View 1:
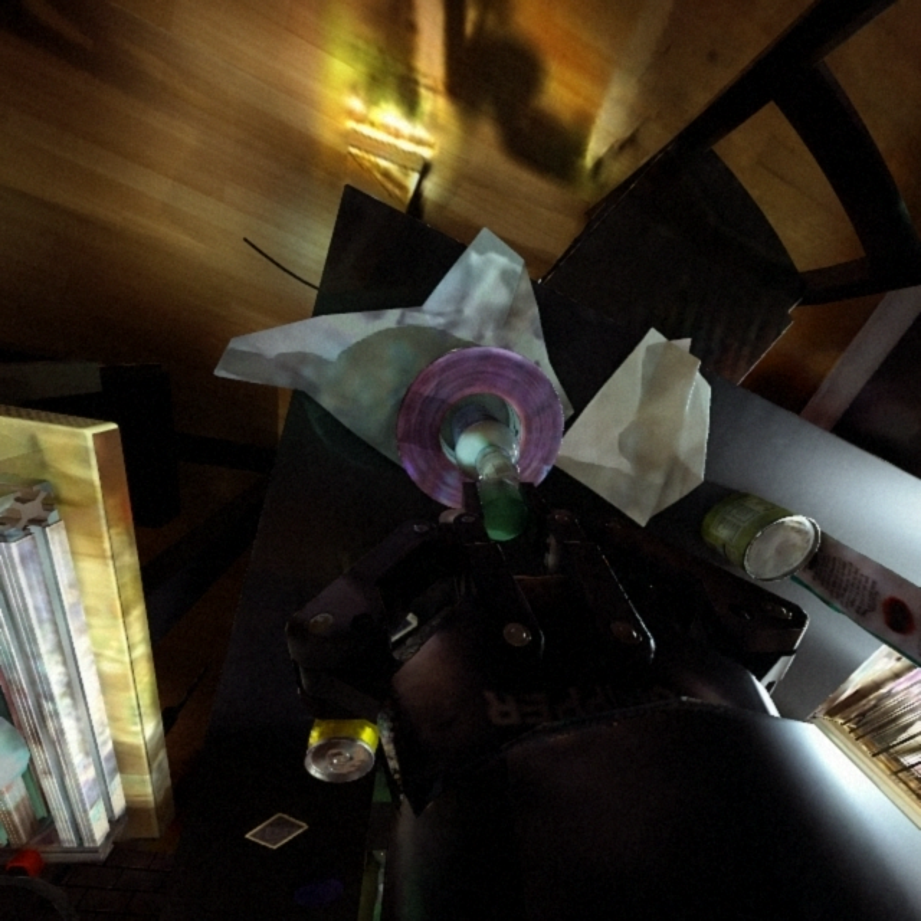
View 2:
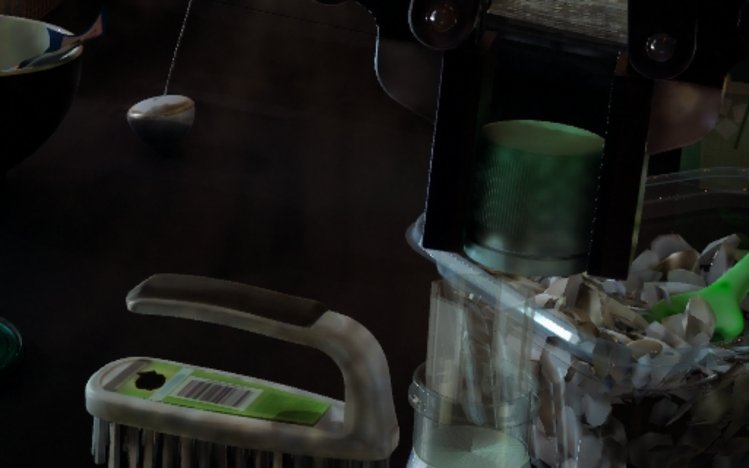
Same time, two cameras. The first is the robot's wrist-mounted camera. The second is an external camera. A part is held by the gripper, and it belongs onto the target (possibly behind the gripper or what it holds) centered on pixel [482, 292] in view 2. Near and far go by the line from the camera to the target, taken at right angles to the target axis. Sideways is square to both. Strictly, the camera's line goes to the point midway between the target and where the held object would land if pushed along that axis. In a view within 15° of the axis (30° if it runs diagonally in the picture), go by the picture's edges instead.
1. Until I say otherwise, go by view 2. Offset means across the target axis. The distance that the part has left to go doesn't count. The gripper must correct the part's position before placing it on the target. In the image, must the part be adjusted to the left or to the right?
To the left
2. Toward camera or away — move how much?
1.6 mm toward the camera.
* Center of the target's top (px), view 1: [506, 487]
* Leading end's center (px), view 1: [495, 498]
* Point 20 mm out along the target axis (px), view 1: [515, 504]
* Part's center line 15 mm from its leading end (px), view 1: [500, 511]
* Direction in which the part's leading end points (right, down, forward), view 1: [-0.06, -0.34, 0.94]
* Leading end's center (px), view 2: [529, 254]
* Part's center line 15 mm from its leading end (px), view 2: [538, 177]
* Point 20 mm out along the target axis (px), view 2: [491, 190]
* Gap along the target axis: 7.7 mm
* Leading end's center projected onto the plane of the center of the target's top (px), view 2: [526, 292]
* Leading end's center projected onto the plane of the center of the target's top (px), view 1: [493, 492]
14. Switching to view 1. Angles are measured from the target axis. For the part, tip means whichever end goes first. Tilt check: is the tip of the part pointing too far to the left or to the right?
right
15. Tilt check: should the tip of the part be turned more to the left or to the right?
left
